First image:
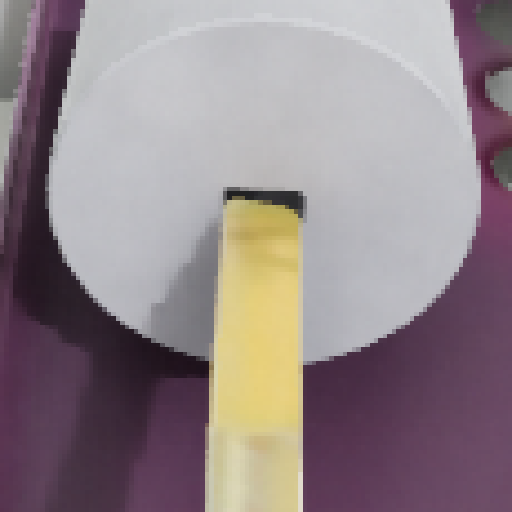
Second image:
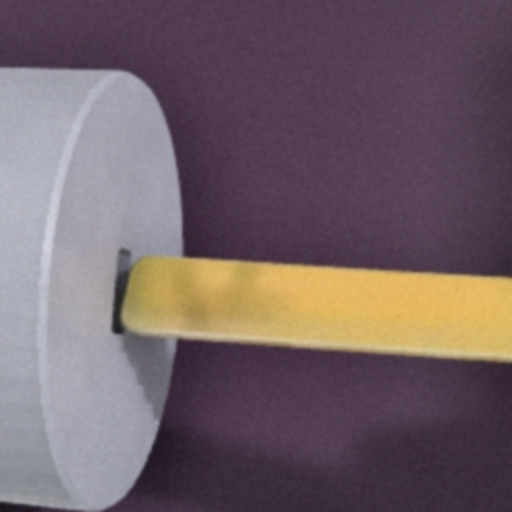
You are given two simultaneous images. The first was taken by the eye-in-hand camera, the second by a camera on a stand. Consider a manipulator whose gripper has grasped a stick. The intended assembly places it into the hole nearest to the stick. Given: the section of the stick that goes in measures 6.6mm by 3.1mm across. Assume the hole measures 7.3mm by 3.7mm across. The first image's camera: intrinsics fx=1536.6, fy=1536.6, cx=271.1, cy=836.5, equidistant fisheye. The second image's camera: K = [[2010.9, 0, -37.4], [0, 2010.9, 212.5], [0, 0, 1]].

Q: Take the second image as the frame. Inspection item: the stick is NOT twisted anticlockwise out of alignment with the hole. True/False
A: True

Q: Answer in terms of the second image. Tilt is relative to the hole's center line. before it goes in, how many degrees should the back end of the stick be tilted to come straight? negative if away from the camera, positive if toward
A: -7°
